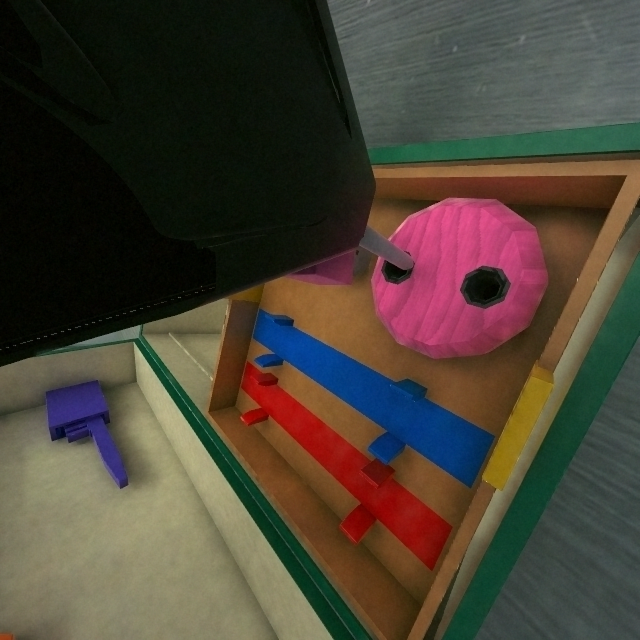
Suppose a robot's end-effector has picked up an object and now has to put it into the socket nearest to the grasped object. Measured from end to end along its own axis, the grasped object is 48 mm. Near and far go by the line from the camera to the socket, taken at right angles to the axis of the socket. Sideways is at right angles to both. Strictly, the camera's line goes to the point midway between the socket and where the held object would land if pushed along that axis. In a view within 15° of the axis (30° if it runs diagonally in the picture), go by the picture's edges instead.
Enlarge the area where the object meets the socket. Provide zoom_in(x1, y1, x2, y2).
zoom_in(340, 190, 490, 340)
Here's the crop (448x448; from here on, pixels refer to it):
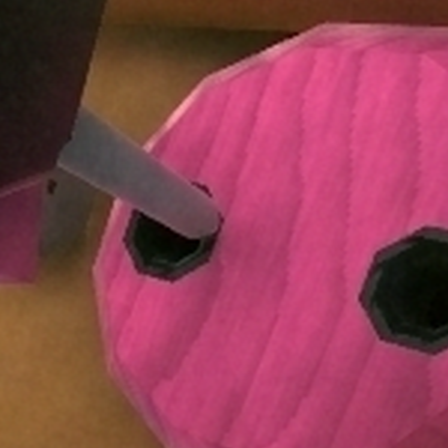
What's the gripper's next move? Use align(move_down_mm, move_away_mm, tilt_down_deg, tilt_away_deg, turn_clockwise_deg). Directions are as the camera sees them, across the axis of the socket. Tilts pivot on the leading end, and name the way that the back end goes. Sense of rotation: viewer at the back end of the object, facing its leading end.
align(2.0, 4.5, 2, 4, 0)
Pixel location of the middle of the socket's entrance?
(170, 230)
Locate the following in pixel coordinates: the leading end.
(210, 225)
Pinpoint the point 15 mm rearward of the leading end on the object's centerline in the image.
(152, 188)
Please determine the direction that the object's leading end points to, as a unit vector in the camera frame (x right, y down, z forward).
[0.59, 0.03, 0.80]
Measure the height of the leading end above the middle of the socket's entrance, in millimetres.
1.7
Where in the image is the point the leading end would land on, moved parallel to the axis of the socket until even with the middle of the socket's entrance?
(217, 228)
